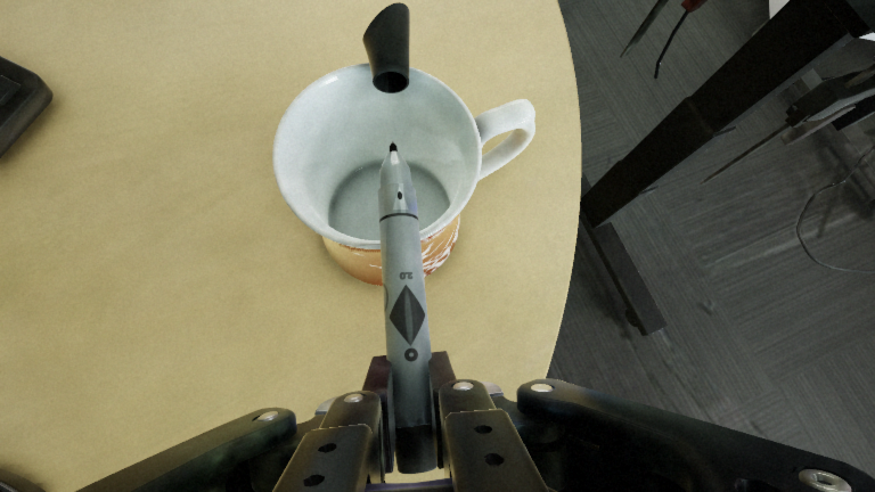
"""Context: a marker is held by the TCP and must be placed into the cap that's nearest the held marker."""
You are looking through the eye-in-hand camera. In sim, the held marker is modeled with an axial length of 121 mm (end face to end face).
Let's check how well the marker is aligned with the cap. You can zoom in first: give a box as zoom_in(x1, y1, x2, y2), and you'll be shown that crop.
zoom_in(310, 40, 500, 230)
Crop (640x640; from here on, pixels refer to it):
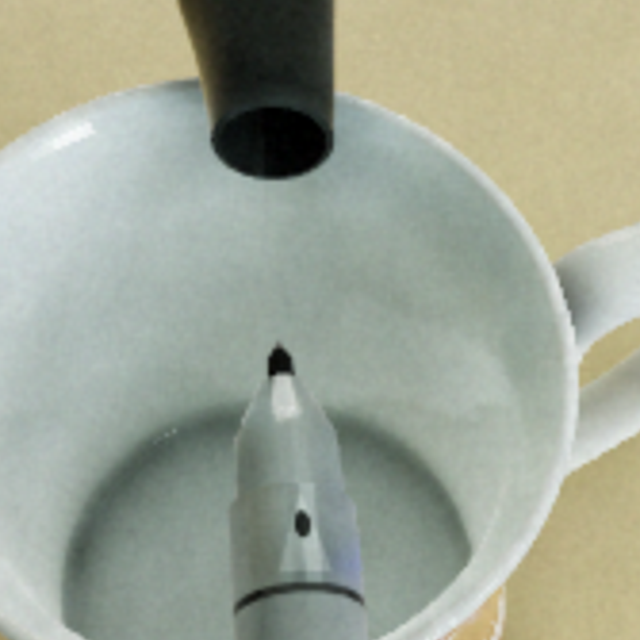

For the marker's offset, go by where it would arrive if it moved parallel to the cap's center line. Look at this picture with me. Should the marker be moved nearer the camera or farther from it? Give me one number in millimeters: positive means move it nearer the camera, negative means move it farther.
-3 mm

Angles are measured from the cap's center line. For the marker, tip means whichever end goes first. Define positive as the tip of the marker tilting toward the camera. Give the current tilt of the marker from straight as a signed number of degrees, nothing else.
-4.8

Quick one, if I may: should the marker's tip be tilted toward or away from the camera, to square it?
Toward

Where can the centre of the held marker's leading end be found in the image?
(278, 339)

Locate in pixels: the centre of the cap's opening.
(273, 142)

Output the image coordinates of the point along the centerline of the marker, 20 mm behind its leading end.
(289, 482)

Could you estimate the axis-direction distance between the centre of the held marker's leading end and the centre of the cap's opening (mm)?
30

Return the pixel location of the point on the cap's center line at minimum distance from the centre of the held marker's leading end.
(277, 350)
